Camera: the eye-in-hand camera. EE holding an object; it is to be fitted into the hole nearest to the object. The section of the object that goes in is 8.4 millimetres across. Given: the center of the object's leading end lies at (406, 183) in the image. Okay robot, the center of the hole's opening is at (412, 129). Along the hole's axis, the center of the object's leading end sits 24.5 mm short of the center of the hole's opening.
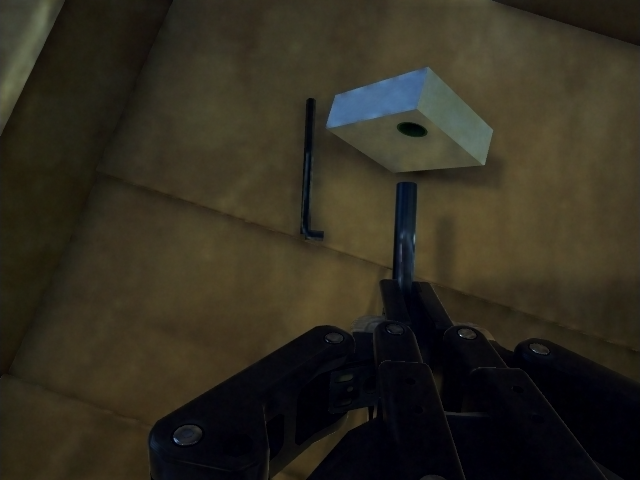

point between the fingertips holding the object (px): (401, 303)
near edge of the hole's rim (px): (413, 123)
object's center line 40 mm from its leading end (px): (402, 284)
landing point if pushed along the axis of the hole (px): (421, 128)
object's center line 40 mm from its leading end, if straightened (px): (381, 280)
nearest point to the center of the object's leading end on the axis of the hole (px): (397, 184)
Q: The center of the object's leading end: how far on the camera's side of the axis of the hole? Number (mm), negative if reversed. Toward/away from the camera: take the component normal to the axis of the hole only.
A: 3
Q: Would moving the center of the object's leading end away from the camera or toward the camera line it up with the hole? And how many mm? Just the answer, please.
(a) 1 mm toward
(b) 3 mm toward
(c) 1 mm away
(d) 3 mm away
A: d
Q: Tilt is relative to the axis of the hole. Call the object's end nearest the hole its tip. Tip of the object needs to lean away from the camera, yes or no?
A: Yes
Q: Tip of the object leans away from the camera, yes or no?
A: No
